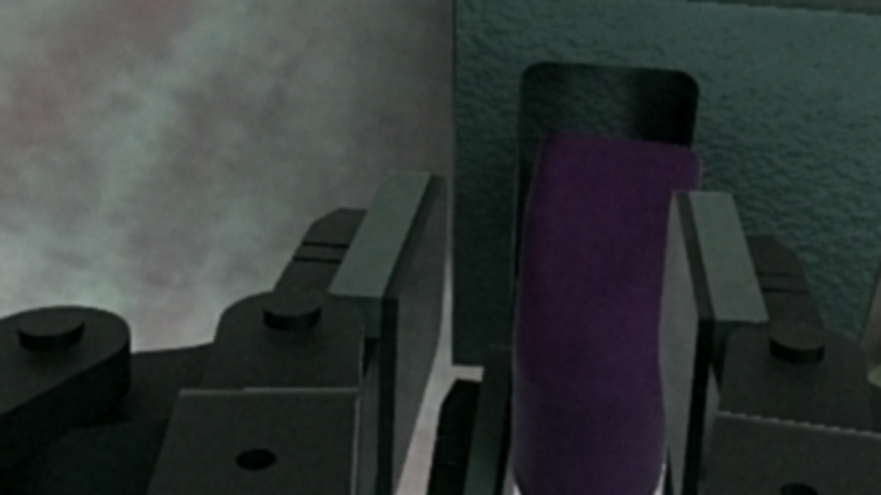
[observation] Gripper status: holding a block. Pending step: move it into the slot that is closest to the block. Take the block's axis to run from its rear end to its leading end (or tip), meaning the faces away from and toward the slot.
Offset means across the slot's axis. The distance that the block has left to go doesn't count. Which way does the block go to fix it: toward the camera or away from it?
Toward the camera, 5 mm.

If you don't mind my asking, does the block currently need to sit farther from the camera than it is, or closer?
closer

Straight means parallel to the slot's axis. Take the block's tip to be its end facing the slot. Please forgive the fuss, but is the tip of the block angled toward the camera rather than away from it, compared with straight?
Yes

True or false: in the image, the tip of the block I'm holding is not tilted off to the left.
True

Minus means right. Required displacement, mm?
3 mm
